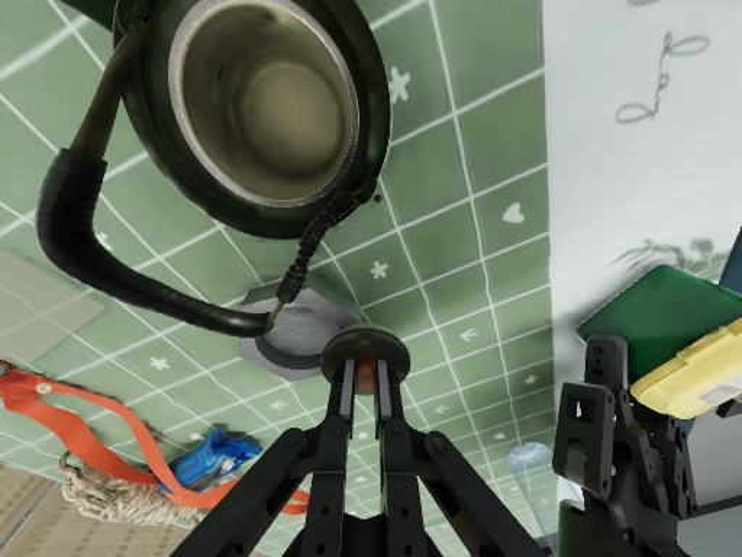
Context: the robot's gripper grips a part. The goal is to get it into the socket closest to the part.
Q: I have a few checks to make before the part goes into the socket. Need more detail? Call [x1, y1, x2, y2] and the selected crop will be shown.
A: [210, 207, 560, 557]
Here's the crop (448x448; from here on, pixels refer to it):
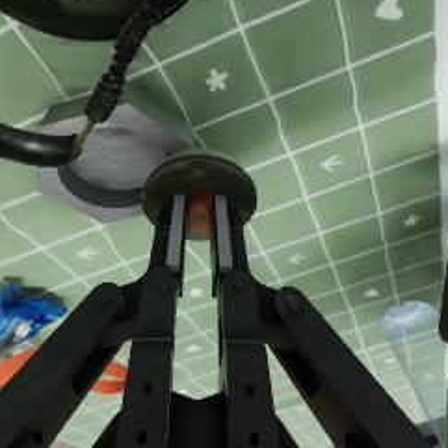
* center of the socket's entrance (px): [114, 171]
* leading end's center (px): [199, 183]
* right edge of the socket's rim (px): [169, 172]
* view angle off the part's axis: 45.1 deg
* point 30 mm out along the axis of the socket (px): [104, 217]
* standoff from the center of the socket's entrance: 10.4 mm
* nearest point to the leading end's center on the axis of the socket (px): [111, 185]
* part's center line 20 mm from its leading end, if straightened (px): [202, 214]
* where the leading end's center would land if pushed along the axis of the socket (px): [198, 169]
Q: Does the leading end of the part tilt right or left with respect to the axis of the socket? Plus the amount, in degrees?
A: right, 5.2 deg
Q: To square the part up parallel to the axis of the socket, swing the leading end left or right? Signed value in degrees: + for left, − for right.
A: 5.2
